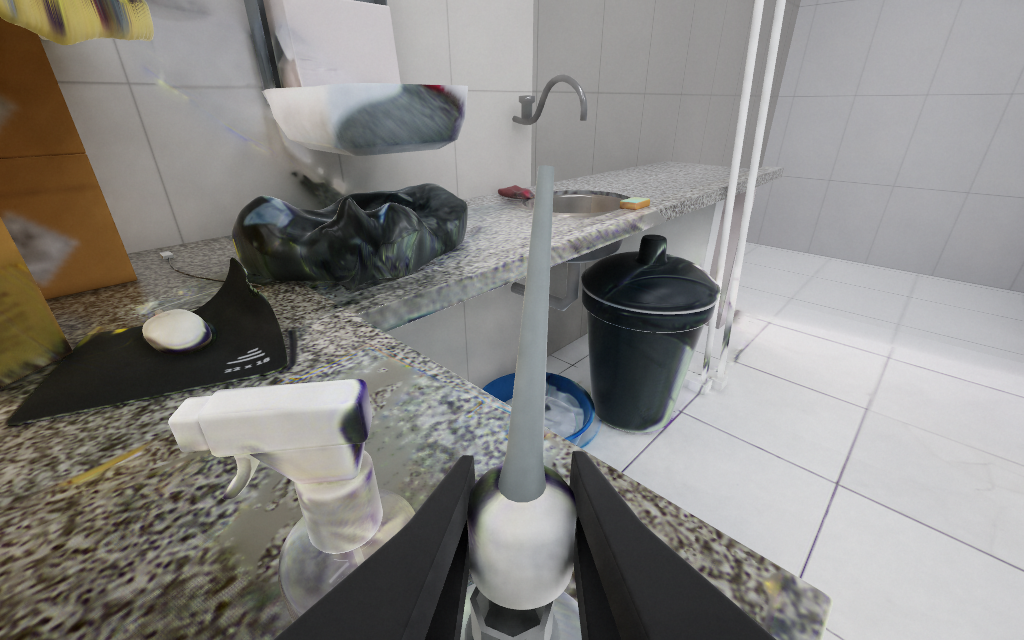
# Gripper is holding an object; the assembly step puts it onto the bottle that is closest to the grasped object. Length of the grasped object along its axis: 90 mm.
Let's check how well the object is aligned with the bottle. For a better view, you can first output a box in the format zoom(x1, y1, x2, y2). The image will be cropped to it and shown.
zoom(380, 250, 760, 630)
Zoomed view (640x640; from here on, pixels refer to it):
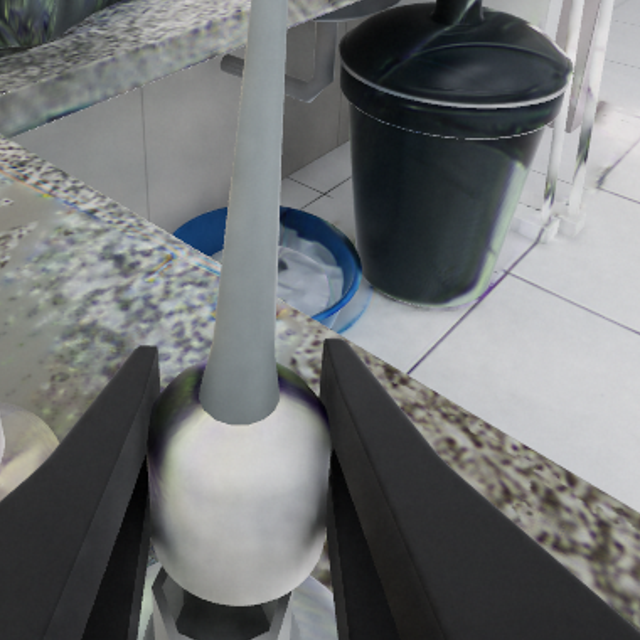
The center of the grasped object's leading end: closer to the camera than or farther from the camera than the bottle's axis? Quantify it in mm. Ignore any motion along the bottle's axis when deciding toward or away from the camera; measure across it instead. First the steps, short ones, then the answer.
Bottom at (237, 520), bottle at (222, 585)
Gap along the axis ≈ 6.4 mm
Pushed straight on, it lands at (237, 549)
Its miss has a component of 36.5 px farther from the camera
Scale that way ≈ 6.82 px/mm
Offset = 36.5 / 6.82 = 5.4 mm
Answer: 5.4 mm farther
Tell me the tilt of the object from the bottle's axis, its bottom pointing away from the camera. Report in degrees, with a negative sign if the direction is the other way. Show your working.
If it were straight, the object would be seen about 35° from end-on
It's seen about 39° from end-on
Its rear end leans 39 - 35 = 4° farther from the camera, so its bottom points closer to the camera
Answer: -4
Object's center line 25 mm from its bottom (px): (239, 383)
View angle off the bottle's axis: 31°
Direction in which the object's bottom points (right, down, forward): [0.00, 0.93, 0.38]
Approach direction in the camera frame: [0.00, 0.89, 0.45]
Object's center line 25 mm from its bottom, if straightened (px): (239, 394)
